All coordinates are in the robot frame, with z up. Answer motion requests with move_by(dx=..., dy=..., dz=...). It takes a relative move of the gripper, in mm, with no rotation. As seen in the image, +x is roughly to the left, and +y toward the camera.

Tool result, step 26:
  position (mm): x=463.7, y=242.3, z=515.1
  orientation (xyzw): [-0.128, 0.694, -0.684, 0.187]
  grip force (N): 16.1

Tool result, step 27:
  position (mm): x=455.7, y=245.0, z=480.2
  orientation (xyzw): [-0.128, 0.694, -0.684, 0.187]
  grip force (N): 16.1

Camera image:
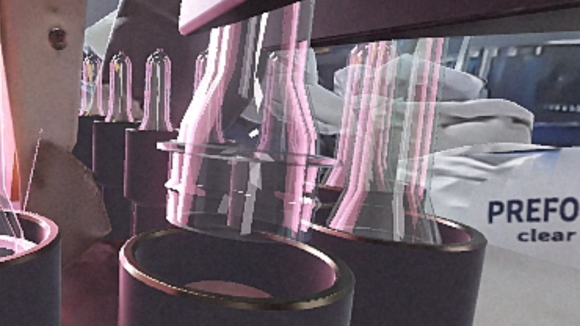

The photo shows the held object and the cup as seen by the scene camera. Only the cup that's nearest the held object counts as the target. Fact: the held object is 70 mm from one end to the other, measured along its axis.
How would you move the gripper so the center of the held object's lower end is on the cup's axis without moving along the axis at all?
move_by(dx=1.0, dy=2.9, dz=0.0)
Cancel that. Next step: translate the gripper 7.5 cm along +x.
move_by(dx=75.0, dy=0.0, dz=0.0)
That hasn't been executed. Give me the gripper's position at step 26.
x=463.7, y=242.3, z=515.1
